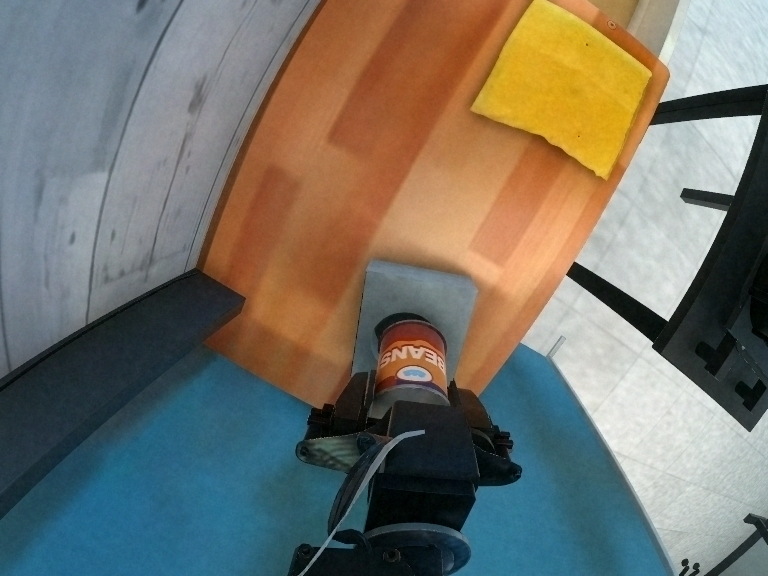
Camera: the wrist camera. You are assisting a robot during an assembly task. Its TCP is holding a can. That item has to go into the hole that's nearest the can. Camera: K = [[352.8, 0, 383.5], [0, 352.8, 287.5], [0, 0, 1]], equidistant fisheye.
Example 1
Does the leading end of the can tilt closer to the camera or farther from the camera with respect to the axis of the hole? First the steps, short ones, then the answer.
If it were straight, the can would be seen about 28° from end-on
It's seen about 39° from end-on
Its back end leans 39 - 28 = 11° farther from the camera, so its leading end points closer to the camera
Final answer: Closer
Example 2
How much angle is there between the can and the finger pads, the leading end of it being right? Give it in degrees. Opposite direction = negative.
0
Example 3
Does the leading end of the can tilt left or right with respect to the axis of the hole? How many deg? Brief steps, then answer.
Leading end at (412, 347)
30 mm back along its center line: (411, 380)
If it were straight, that would be at (412, 371)
The difference has a component of 0.5 px left
At about 1.72 px/mm, that's 0.5 / 1.72 = 0.3 mm
Its back end leans asin(0.3 / 30) = 1° that way, so its leading end points right
Final answer: 1 deg right
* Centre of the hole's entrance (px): (404, 344)
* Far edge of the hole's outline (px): (403, 373)
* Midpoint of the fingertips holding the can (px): (410, 395)
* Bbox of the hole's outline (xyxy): [370, 312, 438, 373]
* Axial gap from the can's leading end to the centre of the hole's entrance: 4.9 mm
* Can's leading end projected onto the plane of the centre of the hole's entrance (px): (412, 344)
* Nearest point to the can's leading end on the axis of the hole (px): (404, 347)
